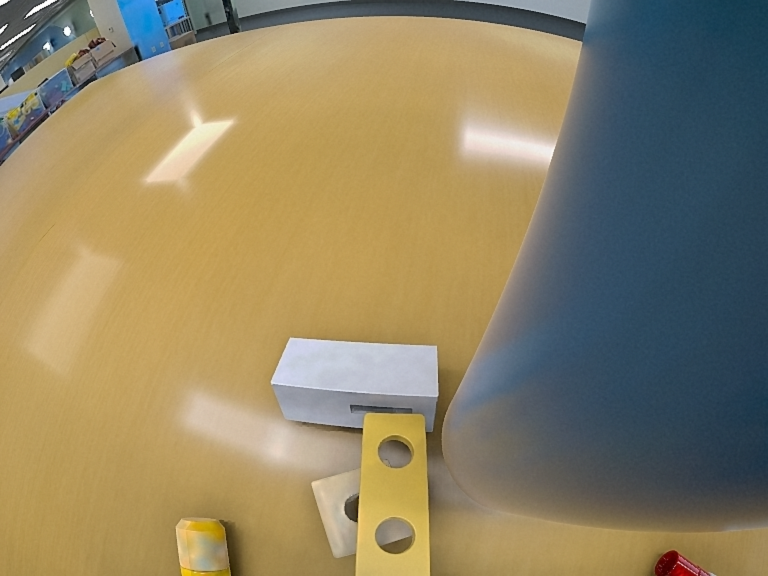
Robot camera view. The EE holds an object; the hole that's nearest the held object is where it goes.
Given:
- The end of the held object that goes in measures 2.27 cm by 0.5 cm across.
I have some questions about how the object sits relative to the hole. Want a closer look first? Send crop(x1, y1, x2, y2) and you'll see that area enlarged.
crop(230, 306, 500, 576)
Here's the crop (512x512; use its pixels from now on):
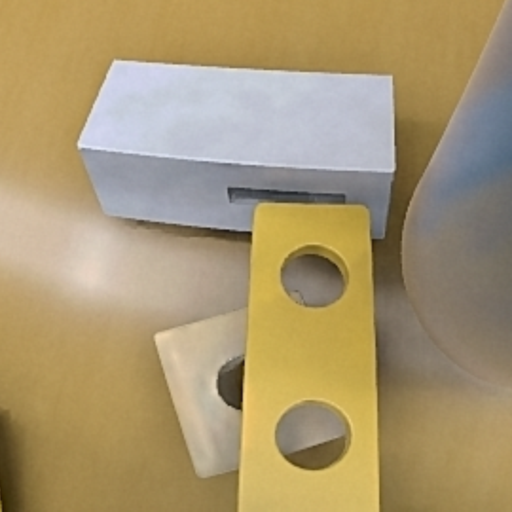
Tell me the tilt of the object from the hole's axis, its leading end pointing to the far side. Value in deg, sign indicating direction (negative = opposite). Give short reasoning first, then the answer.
If it were straight, the object would be seen about 55° from end-on
It's seen about 64° from end-on
Its back end leans 64 - 55 = 9° to the far side, so its leading end points to the near side
So: -9
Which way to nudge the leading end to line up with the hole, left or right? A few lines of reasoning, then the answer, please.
Leading end at x=312, y=206, hole at x=286, y=199
Gap along the axis ≈ 1.5 mm
Pushed straight in, it lands at x=313, y=200
Its miss has a component of 26.5 px right
Scale that way ≈ 5.03 px/mm
Offset = 26.5 / 5.03 = 5.3 mm
So: left
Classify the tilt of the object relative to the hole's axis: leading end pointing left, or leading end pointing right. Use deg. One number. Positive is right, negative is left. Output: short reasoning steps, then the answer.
Leading end at x=312, y=206
50 mm back along its center line: x=307, y=460
If it were straight, that would be at x=288, y=453
The difference has a component of 22.0 px right
At about 6.28 px/mm, that's 22.0 / 6.28 = 3.5 mm
Its back end leans asin(3.5 / 50) = 4° that way, so its leading end points left
So: -4
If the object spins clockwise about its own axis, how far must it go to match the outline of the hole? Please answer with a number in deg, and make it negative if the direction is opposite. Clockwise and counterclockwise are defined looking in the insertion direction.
-7
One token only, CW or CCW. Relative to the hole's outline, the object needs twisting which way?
CCW
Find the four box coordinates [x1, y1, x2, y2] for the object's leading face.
[256, 197, 369, 214]
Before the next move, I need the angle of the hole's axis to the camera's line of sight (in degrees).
55
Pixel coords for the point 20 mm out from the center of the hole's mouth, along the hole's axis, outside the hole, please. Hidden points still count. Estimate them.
x=275, y=286
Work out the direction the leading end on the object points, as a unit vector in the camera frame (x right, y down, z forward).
[0.03, -0.67, 0.74]
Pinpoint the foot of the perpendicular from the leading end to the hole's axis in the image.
x=285, y=205
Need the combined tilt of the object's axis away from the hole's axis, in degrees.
9
